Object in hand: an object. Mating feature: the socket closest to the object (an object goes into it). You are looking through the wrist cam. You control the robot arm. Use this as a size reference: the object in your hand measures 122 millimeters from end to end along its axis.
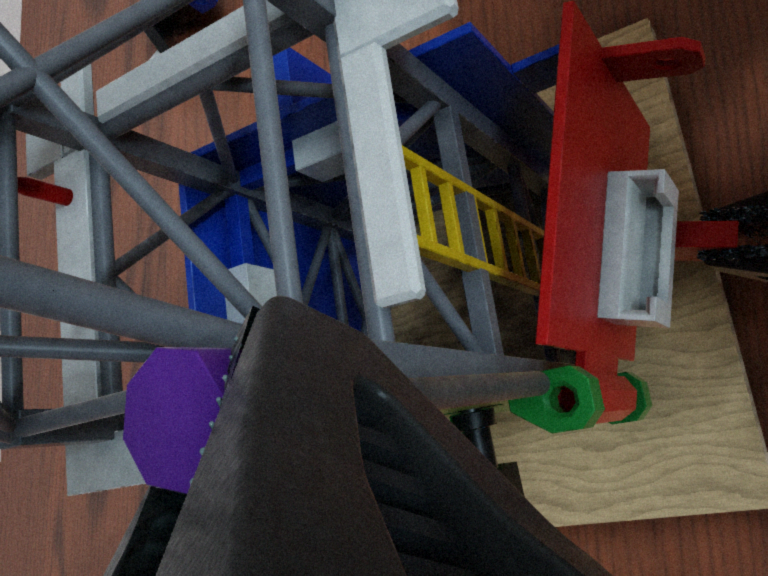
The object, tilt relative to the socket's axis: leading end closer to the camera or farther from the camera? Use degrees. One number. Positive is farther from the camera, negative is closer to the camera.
-0.5
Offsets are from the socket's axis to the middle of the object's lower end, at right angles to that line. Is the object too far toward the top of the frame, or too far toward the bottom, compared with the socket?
Too far toward the top
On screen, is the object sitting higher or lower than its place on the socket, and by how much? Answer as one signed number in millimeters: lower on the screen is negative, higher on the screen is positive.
+4.2 mm
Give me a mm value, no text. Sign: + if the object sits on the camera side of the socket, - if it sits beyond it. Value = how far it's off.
-2.6
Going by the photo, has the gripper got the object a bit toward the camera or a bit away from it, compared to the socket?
A bit away from the camera, 2.6 mm.
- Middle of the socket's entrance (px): (560, 399)
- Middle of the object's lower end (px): (546, 382)
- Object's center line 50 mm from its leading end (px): (460, 390)
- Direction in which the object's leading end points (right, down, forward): [0.52, 0.08, 0.85]
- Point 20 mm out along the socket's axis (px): (533, 400)
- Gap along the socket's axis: 3.0 mm
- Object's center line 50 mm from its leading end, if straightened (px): (462, 379)
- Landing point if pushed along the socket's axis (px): (549, 382)
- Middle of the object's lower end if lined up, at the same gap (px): (556, 399)
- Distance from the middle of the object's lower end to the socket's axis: 4.9 mm
